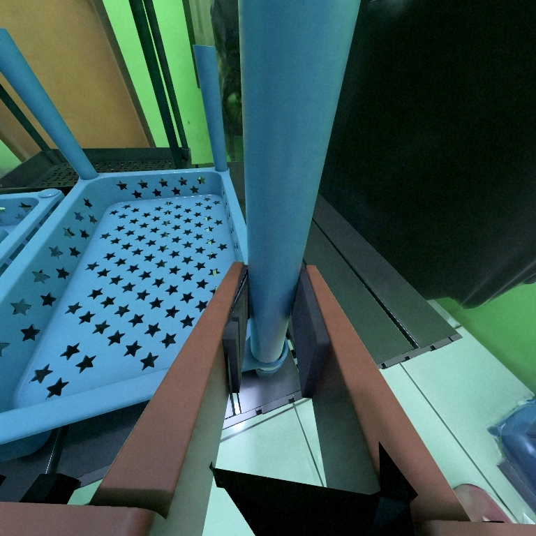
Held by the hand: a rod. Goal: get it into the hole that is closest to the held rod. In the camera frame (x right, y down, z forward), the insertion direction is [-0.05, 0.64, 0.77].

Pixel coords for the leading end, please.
[266, 347]
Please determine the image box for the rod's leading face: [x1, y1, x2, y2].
[251, 334, 282, 363]
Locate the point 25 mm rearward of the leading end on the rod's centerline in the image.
[269, 320]
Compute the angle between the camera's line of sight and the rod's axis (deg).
29°
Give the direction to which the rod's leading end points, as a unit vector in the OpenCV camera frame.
[-0.05, 0.80, 0.60]
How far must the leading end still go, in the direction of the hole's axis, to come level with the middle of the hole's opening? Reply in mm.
6 mm
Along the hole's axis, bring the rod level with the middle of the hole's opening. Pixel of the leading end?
[266, 350]
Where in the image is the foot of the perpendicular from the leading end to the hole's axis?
[270, 341]
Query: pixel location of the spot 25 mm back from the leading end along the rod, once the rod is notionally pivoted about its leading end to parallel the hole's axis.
[269, 331]
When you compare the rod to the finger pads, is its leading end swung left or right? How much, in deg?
Left, 1°
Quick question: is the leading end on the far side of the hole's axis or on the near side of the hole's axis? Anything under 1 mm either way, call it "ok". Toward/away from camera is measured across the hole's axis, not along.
Near side
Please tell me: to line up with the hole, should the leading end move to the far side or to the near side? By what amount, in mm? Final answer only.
Far side, 4 mm
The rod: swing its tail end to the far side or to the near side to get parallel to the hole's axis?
Near side
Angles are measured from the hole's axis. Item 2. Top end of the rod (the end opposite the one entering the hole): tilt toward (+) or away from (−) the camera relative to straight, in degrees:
-13°
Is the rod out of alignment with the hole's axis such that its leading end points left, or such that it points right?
Right
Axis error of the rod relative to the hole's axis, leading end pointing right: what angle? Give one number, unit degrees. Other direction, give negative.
2
